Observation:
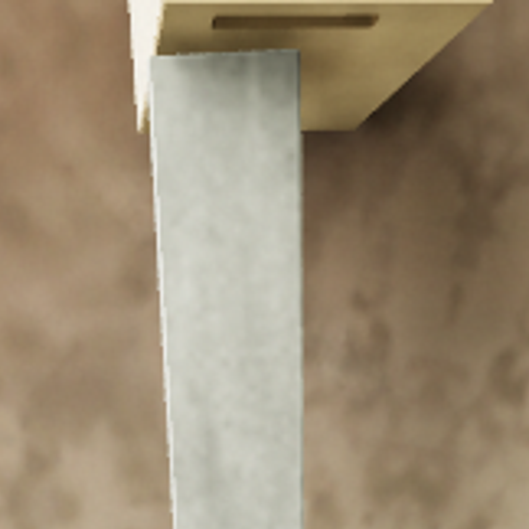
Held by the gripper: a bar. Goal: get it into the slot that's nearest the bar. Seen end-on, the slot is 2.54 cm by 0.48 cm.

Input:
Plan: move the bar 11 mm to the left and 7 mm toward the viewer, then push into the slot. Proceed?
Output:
Not yet. That move goes the wrong way. Roll the bar 8° clockwise, as seen from its tail end. Shift the bar 11 mm to the right and 7 mm toward the viewer. Then slide it straight in.
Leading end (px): (223, 55)
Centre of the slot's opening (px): (295, 21)
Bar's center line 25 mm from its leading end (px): (228, 228)
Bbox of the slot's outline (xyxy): [210, 14, 382, 28]
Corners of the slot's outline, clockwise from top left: (214, 14), (382, 14), (371, 27), (210, 28)
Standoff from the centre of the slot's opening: 1 mm
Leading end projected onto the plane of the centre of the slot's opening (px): (222, 44)
